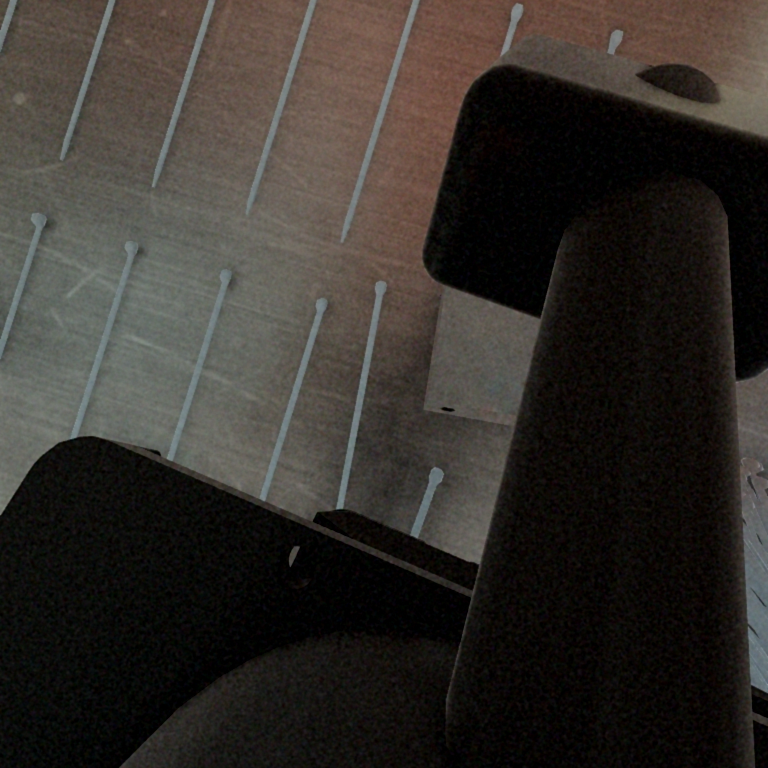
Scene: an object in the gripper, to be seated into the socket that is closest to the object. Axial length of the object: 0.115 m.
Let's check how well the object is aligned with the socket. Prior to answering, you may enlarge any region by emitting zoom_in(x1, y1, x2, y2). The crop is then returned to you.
zoom_in(320, 370, 520, 570)
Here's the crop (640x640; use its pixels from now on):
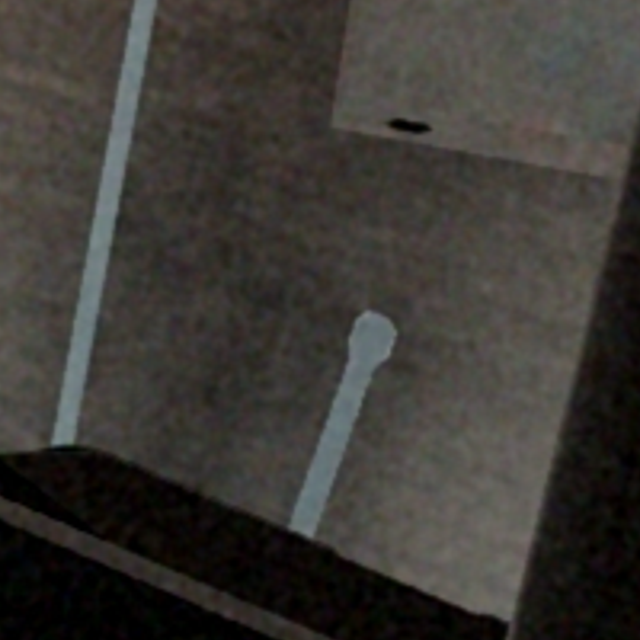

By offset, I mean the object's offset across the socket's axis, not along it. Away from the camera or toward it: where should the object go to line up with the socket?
Toward it

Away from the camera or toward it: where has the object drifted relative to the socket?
Away from it

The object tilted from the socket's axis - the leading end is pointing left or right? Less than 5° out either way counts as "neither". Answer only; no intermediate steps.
Right

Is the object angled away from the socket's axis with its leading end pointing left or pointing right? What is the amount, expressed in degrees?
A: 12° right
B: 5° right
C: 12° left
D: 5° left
A

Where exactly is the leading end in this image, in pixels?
(380,315)

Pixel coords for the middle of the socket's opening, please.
(408,126)

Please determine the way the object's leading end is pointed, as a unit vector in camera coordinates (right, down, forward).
[0.37, -0.91, 0.21]

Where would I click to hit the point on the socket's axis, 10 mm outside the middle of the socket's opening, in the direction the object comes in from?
(396,216)

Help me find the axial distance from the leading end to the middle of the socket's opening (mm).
19.9

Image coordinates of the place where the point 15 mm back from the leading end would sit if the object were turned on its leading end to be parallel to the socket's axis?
(360,458)

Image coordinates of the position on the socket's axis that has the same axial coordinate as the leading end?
(383,309)

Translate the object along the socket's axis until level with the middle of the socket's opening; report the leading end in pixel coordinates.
(405,139)
